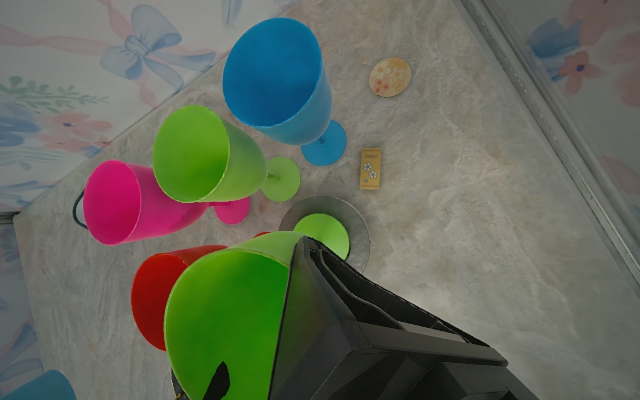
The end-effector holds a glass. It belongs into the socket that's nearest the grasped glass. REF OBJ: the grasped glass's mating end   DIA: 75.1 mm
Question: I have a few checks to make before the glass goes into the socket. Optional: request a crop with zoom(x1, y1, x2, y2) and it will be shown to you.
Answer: zoom(170, 140, 430, 400)
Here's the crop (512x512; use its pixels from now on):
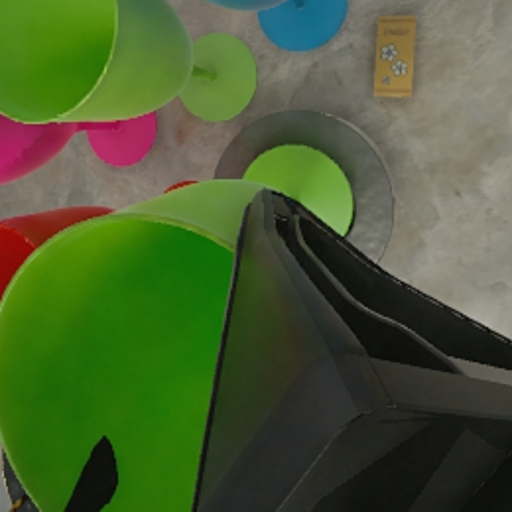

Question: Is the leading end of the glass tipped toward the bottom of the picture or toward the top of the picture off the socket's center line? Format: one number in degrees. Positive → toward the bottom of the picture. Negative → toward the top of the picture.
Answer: -4

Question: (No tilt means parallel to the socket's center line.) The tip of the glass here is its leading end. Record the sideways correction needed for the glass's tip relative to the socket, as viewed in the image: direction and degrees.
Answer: Right, 4°

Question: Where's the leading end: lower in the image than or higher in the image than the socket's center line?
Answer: Higher

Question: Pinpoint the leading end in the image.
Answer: (294, 202)

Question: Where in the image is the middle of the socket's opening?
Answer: (296, 204)

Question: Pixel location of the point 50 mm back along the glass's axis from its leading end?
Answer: (275, 228)

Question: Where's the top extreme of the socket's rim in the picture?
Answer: (296, 145)

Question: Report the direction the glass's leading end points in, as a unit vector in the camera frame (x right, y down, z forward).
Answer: [0.19, -0.05, 0.98]

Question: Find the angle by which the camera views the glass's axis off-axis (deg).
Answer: 19 degrees

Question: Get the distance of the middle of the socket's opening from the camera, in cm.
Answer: 26.4 cm

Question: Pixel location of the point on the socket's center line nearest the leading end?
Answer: (290, 208)

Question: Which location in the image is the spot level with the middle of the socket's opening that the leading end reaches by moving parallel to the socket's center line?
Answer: (299, 198)
